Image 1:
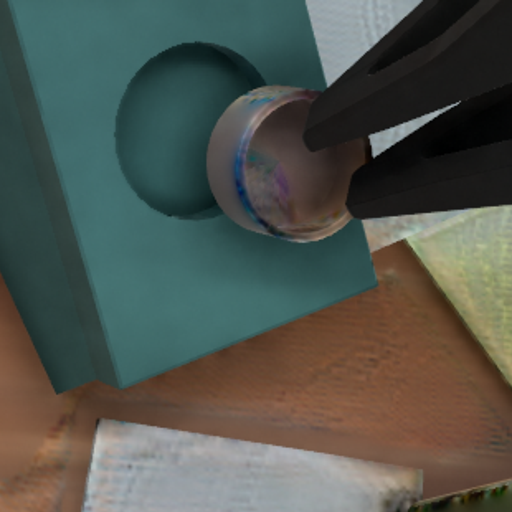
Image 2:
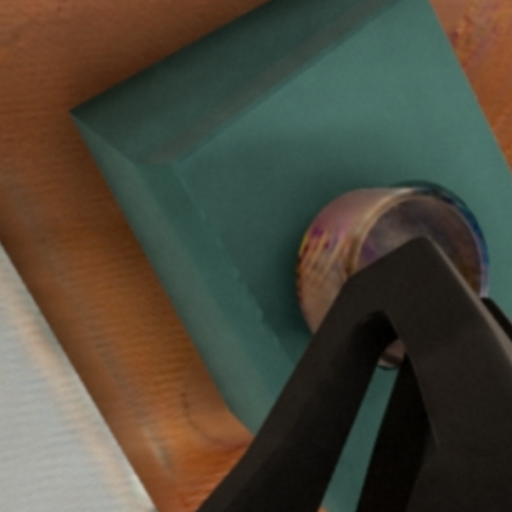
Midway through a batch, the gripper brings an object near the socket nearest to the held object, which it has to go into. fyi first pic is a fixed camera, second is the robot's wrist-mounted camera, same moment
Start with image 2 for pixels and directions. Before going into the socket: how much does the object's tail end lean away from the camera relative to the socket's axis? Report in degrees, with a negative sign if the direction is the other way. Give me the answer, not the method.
0
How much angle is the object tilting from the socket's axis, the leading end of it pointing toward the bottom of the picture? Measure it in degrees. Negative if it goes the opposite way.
0
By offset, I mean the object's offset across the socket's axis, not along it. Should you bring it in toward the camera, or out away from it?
Out away from it
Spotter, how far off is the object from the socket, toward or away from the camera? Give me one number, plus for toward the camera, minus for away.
+14 mm
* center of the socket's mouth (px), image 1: [197, 131]
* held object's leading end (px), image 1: [274, 159]
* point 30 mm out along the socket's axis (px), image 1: [271, 145]
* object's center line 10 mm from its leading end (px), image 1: [299, 164]
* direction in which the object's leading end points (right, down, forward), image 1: [-0.41, -0.13, 0.90]
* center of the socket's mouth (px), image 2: [415, 278]
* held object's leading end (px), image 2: [368, 275]
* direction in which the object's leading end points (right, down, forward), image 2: [-0.53, -0.05, 0.85]
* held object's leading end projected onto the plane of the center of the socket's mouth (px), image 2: [347, 273]
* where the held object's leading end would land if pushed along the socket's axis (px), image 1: [260, 157]
